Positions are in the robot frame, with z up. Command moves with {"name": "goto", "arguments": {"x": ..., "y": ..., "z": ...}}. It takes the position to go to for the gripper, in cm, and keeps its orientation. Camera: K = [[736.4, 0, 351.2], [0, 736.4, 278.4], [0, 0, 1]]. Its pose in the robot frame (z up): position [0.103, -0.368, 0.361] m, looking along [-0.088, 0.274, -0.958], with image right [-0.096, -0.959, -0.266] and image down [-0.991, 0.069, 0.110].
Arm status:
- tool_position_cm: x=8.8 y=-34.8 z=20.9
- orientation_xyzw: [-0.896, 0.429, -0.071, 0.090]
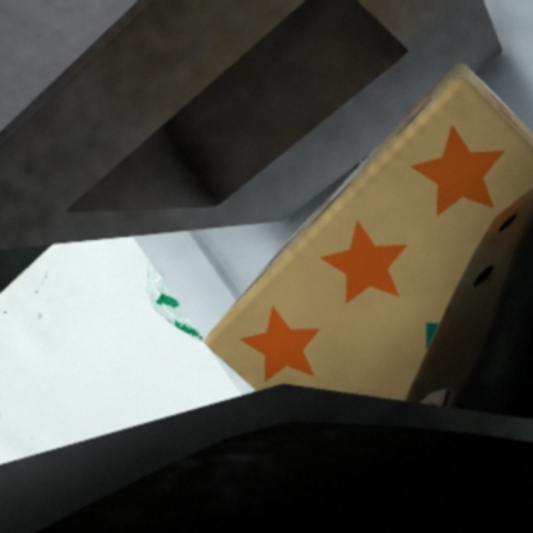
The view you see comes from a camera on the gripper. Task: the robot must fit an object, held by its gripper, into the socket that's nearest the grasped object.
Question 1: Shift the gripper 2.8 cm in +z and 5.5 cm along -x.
{"name": "goto", "arguments": {"x": 3.3, "y": -34.8, "z": 23.7}}
